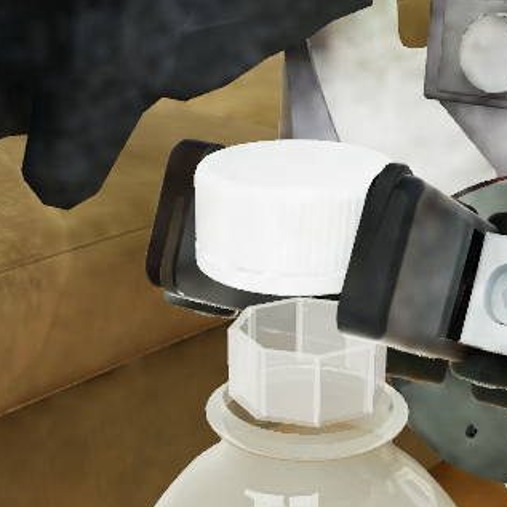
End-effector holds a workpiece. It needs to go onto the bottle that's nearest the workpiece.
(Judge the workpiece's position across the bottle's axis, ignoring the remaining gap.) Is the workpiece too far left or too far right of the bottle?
left
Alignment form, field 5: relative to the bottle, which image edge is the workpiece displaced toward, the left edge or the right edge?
Left edge
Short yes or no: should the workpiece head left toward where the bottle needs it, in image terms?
No
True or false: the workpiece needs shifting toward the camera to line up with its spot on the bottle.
False
